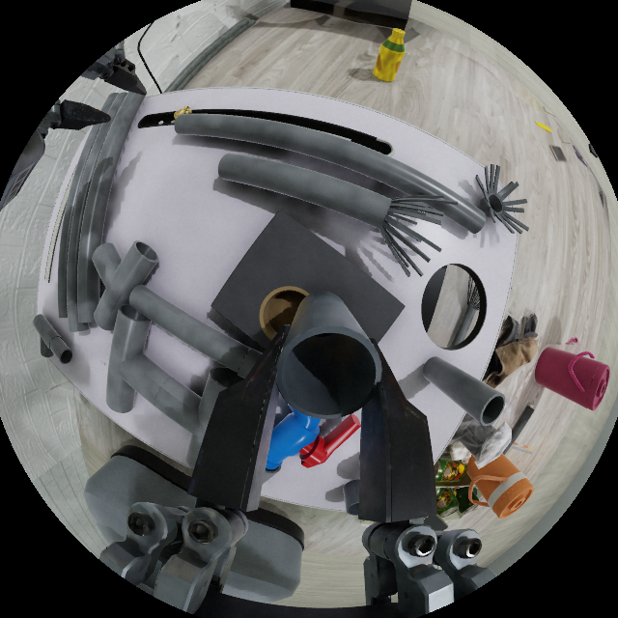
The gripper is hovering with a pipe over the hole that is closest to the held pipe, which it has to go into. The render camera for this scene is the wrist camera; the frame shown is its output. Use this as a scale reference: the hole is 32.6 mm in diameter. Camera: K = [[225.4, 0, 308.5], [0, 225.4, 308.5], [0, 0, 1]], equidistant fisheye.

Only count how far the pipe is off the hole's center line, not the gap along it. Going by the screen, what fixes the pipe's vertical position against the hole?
Bring it lower
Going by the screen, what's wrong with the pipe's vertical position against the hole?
It's high
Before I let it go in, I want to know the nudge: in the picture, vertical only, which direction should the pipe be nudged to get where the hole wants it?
Down
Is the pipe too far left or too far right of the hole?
right
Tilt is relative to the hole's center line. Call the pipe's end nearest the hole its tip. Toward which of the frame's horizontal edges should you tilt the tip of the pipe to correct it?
Toward the bottom edge
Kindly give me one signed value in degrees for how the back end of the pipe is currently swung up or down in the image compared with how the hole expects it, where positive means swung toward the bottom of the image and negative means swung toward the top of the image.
+6.5°
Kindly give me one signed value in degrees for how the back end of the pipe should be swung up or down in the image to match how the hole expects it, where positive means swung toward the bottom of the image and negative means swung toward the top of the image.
-6.5°
